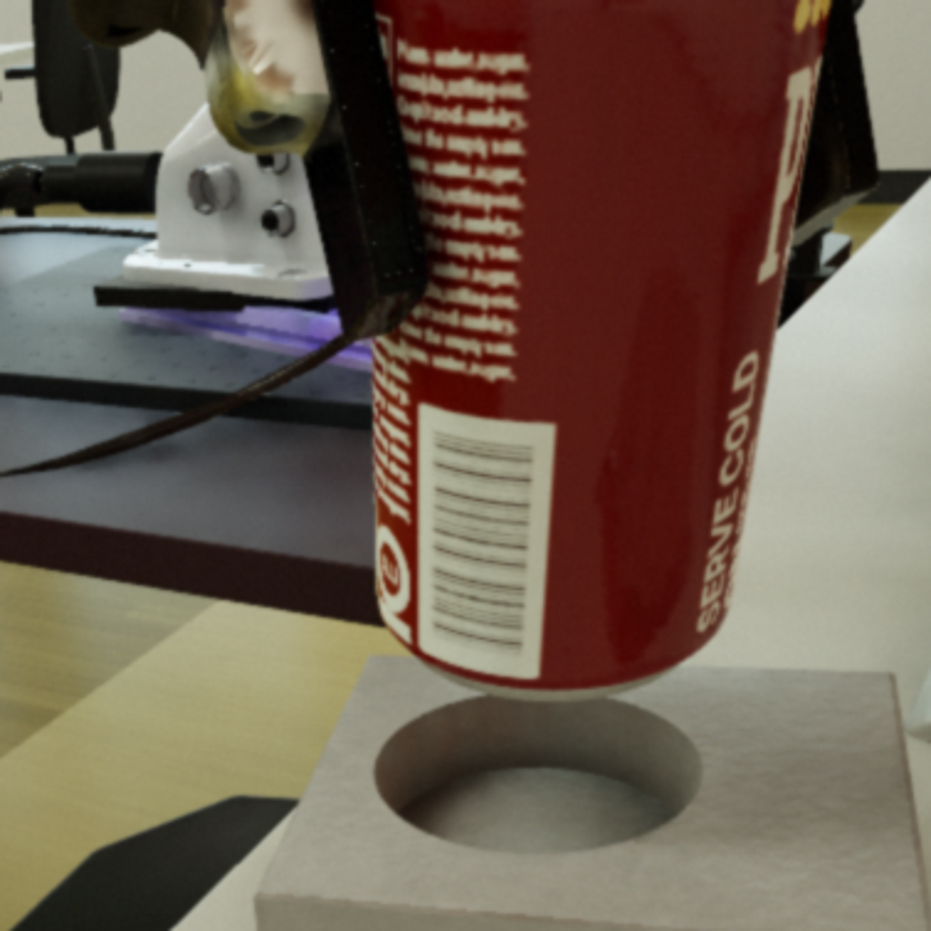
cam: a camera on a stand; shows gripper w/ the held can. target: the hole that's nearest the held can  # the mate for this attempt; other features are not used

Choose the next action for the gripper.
Swing the held can's top 4.6° to the far side, pivoting on its leading end. Shift the held can 1.5 mm left and 3.8 mm to the far side. Then guide it straight in.
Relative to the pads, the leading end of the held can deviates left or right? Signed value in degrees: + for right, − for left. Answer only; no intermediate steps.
-1.7
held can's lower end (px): (547, 626)
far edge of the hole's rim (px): (537, 690)
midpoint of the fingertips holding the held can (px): (611, 301)
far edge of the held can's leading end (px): (550, 558)
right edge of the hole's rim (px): (702, 765)
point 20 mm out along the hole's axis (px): (537, 665)
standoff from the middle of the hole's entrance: 29.0 mm
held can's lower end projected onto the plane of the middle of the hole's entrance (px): (542, 775)
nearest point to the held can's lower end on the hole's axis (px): (539, 616)
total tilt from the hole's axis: 5.0°
